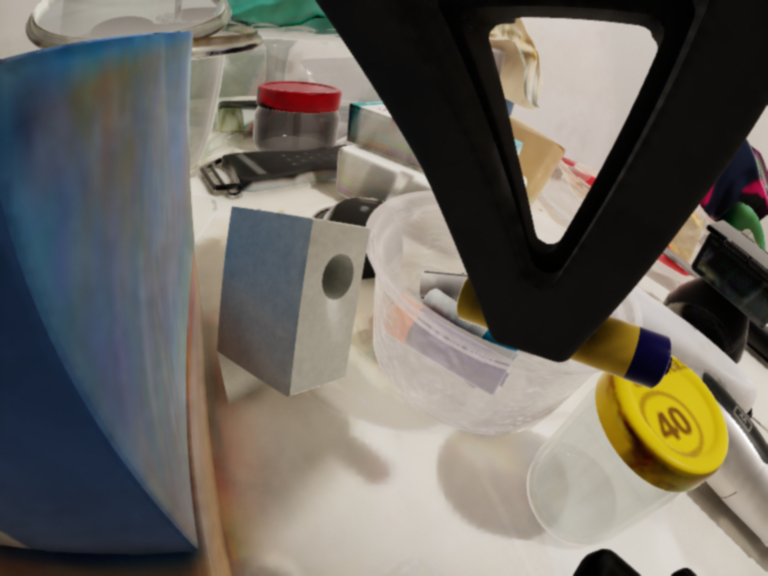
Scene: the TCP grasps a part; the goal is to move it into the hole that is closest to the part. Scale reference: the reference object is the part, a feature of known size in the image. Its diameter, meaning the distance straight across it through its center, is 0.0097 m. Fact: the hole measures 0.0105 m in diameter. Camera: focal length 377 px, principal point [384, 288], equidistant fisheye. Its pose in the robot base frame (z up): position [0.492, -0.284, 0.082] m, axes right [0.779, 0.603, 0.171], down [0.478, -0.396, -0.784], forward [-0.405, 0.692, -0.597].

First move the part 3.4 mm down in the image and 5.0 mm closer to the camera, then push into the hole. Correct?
Not yet. Swing the part's rear end 3 deg up in the image and 2 deg closer to the camera, pivoting on its leading end. Then make that move, and guide it straight in.
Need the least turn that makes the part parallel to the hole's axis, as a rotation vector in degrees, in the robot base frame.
[0, -4, 0]
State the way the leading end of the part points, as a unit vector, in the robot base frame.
[-0.98, -0.03, -0.21]
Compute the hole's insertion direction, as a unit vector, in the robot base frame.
[-0.96, -0.03, -0.28]
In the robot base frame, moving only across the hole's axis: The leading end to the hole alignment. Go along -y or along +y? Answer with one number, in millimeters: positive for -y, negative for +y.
+6.1
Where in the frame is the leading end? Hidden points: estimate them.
[465, 295]
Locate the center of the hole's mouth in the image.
[338, 276]
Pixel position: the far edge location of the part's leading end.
[472, 297]
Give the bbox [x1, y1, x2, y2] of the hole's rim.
[322, 253, 353, 299]
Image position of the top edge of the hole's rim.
[344, 254]
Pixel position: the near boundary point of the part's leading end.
[458, 292]
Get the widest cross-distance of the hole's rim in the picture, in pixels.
47
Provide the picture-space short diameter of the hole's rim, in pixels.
30
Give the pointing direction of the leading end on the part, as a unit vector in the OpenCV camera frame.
[-0.82, -0.29, 0.50]
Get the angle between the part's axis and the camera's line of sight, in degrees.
72
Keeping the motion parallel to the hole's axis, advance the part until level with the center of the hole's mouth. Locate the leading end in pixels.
[355, 266]
